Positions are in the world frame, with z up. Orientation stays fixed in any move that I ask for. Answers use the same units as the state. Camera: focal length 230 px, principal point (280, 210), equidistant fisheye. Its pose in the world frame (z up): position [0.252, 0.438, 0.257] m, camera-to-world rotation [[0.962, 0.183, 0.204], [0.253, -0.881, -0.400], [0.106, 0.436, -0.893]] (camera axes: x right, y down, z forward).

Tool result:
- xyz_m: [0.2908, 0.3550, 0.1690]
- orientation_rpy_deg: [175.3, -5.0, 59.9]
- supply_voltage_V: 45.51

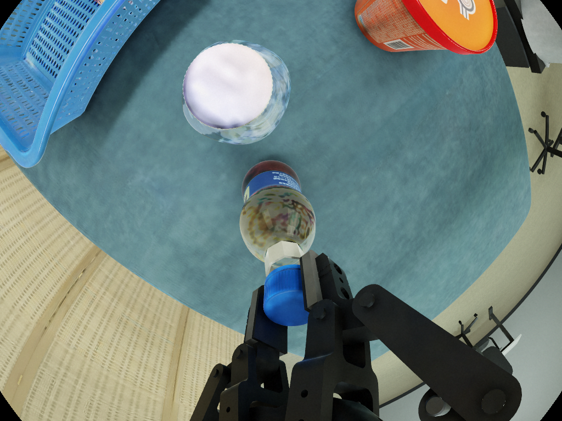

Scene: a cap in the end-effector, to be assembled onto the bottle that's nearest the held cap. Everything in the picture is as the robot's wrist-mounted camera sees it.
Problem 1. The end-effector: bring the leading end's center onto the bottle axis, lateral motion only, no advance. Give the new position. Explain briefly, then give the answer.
Now at [0.2908, 0.3550, 0.1690]
Move by [-0.0016, -0.0001, 0.0000]
x: 0.2908 - 0.0016 = 0.2892
y: 0.3550 - 0.0001 = 0.3549
z: 0.1690 + 0.0000 = 0.1690
=> [0.2892, 0.3549, 0.1690]
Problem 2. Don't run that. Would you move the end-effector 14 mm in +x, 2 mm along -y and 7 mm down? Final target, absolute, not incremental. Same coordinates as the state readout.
[0.3048, 0.3530, 0.1620]
